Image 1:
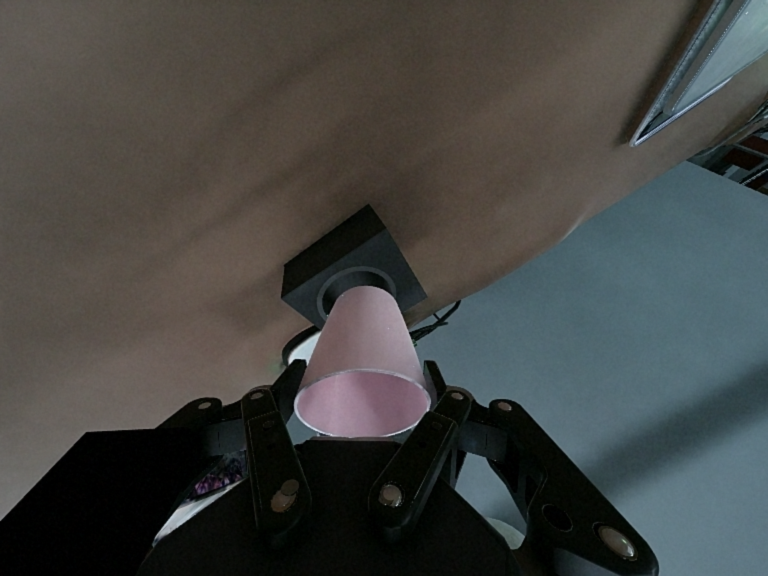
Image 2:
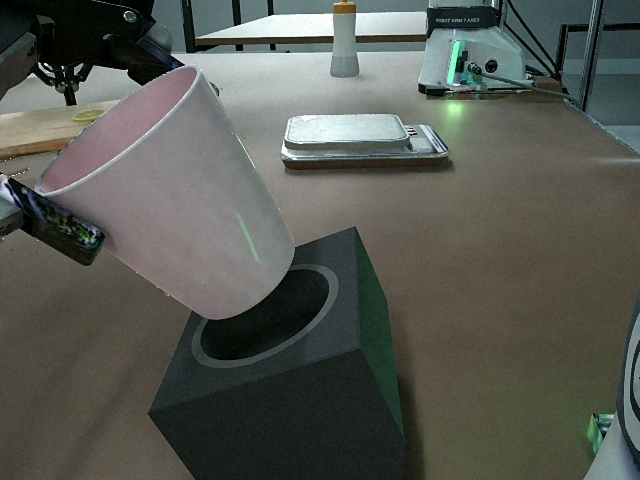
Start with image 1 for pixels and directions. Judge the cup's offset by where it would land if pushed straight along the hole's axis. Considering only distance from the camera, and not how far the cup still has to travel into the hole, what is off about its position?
It is too close to the camera
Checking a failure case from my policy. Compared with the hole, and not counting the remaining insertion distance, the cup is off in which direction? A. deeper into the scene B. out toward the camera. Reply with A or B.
B
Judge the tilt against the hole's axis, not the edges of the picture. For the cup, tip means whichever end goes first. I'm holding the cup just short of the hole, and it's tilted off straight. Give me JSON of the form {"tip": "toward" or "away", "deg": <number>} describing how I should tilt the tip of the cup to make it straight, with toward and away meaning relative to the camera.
{"tip": "toward", "deg": 3}
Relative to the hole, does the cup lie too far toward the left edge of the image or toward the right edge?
It lies too far toward the right edge.
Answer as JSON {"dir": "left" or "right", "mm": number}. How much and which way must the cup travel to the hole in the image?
{"dir": "left", "mm": 4.4}
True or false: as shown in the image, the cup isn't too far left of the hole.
True
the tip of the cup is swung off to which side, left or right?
right
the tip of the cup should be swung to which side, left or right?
left
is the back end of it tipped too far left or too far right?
left
